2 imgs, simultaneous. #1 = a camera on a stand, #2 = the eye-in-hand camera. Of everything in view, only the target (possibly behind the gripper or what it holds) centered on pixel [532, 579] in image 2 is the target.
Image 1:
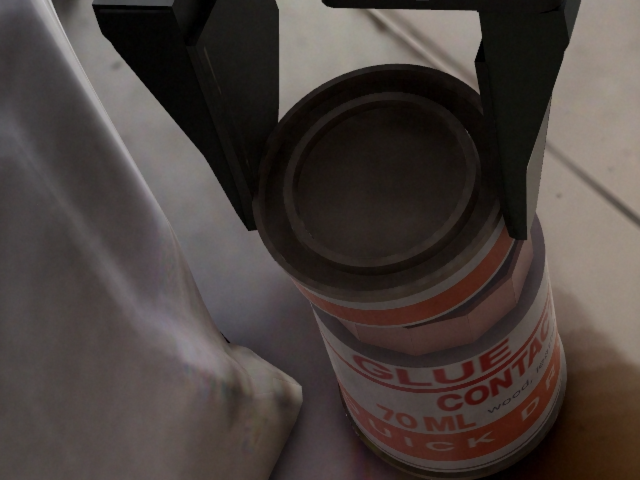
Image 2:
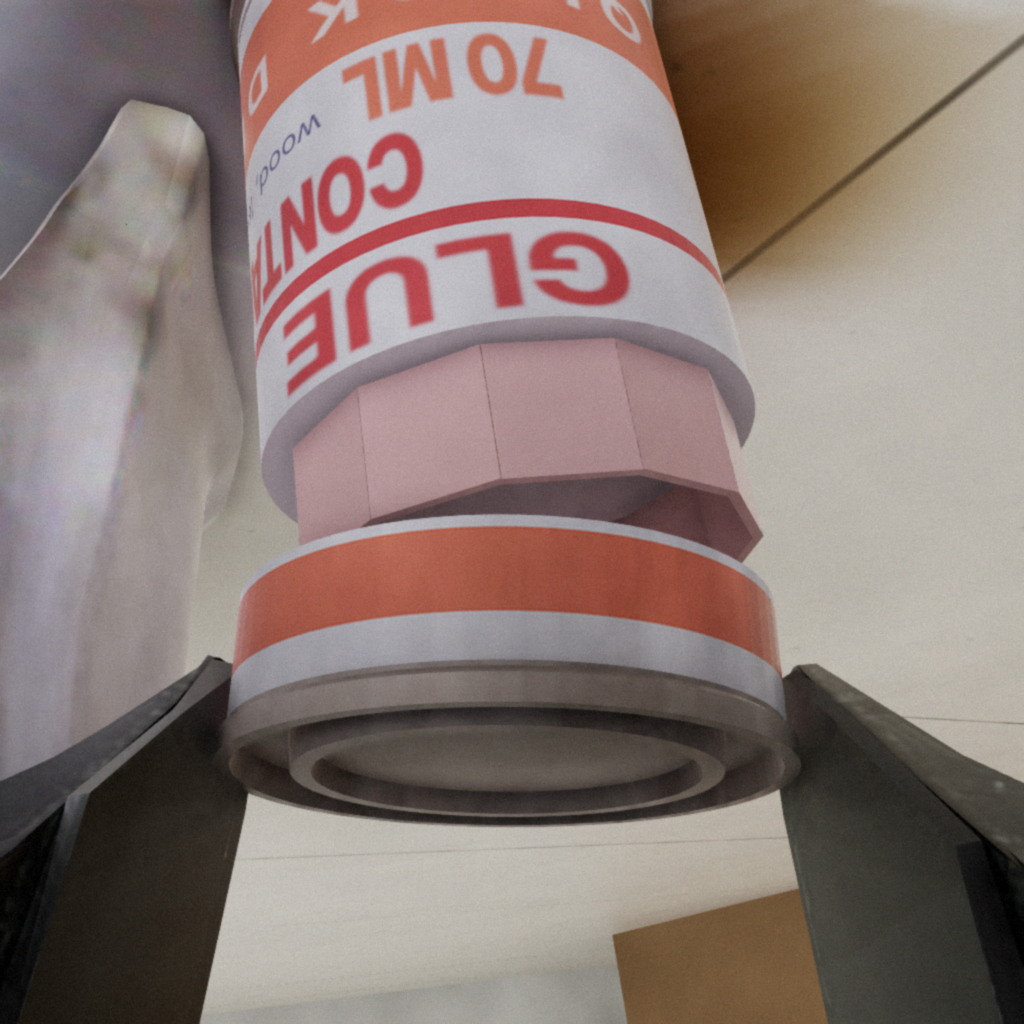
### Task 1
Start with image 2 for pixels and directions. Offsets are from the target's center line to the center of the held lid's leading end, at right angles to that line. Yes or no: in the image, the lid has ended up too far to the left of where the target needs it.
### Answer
Yes
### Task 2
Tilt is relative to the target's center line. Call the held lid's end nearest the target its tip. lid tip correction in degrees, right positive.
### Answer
-8
